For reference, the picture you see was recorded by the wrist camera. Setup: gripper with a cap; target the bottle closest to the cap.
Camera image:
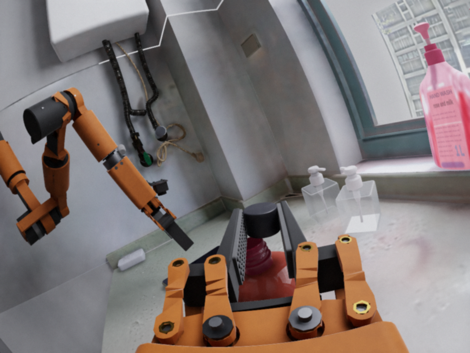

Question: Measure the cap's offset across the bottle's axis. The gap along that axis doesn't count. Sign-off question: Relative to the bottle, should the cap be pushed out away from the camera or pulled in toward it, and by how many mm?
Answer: In toward the camera, 4.3 mm
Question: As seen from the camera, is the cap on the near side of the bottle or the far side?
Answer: far
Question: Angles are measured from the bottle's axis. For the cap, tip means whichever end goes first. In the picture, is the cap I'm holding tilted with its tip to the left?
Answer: Yes
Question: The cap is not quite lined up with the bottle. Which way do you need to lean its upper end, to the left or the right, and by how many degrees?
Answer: To the left, 12°
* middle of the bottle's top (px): (248, 243)
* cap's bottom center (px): (263, 230)
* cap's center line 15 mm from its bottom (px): (260, 212)
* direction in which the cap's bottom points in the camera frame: [0.19, 0.97, 0.18]
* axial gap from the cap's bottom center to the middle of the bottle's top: 3.1 mm
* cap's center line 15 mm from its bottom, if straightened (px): (256, 213)
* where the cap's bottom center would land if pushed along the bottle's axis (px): (265, 234)
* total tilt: 12°
